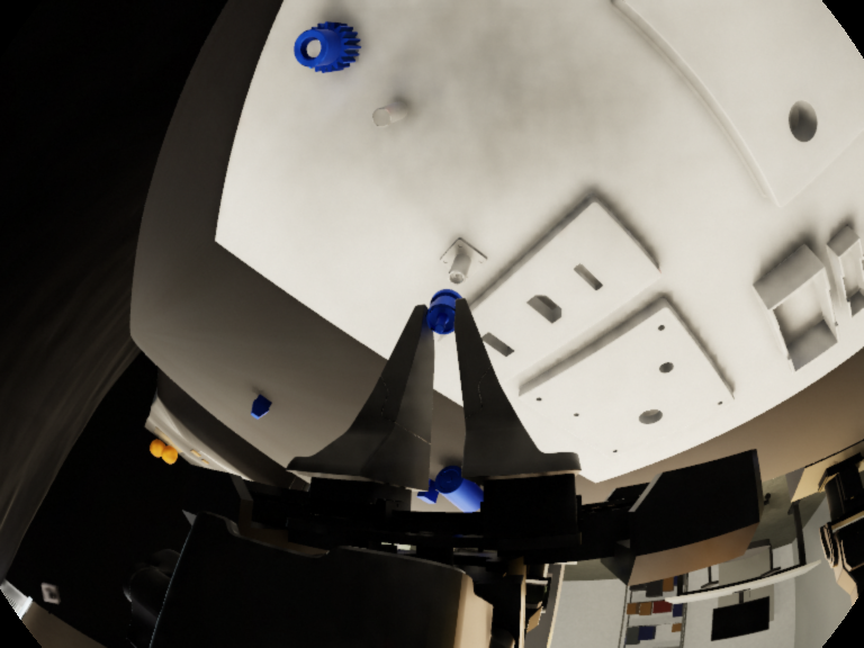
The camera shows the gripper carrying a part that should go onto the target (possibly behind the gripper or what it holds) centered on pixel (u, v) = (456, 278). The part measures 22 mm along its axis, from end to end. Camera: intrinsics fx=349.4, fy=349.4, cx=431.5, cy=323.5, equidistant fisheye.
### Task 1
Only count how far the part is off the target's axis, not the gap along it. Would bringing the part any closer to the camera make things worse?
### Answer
No

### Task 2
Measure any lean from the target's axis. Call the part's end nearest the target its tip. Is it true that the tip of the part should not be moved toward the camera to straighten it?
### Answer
No

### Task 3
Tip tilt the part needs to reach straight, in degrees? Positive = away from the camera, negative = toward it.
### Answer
-16°
